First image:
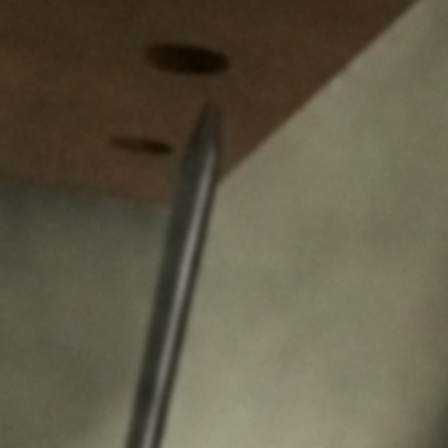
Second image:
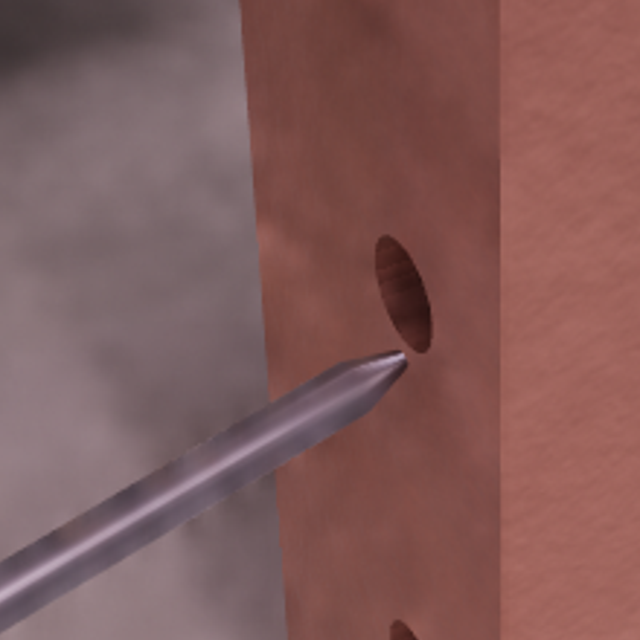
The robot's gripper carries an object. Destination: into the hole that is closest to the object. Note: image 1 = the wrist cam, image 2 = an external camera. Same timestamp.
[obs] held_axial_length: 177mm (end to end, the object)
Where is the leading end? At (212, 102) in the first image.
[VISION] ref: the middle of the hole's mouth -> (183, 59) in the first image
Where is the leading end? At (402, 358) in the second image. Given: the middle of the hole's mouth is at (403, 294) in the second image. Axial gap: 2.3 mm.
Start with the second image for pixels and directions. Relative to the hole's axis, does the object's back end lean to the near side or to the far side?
Far side
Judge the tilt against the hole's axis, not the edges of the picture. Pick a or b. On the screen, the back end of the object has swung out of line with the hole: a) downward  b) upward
a
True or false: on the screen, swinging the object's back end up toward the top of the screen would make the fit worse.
False
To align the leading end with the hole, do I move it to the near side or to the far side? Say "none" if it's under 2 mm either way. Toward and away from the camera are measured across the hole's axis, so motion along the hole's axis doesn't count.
none
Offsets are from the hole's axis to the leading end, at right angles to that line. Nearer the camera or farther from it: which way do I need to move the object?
Farther from it.
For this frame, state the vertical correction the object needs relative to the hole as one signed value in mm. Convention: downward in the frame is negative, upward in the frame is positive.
+4.5 mm
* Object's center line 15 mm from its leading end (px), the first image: (177, 276)
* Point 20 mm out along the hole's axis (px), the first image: (131, 297)
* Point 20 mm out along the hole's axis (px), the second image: (164, 381)
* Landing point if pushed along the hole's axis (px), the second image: (429, 347)
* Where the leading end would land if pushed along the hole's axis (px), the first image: (219, 72)
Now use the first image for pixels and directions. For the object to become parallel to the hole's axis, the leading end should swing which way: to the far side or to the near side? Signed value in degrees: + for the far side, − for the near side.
11
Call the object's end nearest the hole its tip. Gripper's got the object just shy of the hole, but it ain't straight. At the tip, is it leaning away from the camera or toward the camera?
Toward
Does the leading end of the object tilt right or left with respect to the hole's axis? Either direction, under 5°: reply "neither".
neither
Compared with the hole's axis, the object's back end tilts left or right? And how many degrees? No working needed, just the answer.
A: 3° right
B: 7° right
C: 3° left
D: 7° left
A
